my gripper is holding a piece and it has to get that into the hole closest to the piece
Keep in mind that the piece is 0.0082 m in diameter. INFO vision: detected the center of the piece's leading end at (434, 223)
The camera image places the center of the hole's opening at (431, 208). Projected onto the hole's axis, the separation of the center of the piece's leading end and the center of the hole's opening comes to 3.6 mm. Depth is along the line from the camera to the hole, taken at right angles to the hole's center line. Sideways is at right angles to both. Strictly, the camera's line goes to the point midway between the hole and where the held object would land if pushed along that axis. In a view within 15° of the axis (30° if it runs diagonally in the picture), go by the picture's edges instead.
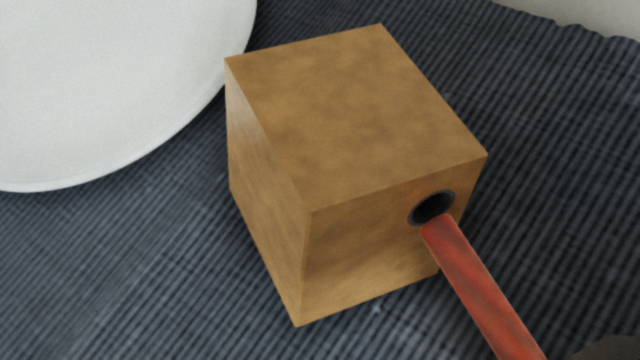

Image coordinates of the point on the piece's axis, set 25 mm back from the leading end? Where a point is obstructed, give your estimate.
(496, 320)

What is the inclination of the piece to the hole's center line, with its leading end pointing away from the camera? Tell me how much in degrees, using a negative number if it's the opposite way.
-7

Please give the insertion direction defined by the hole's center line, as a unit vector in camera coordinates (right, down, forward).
[-0.42, -0.72, 0.56]

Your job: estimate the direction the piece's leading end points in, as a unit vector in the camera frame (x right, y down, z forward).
[-0.44, -0.78, 0.45]

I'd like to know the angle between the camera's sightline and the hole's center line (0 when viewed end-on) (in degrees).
64 deg

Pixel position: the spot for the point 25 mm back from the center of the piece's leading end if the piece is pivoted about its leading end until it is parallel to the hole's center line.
(497, 315)

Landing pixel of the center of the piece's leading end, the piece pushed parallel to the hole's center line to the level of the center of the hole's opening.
(425, 212)
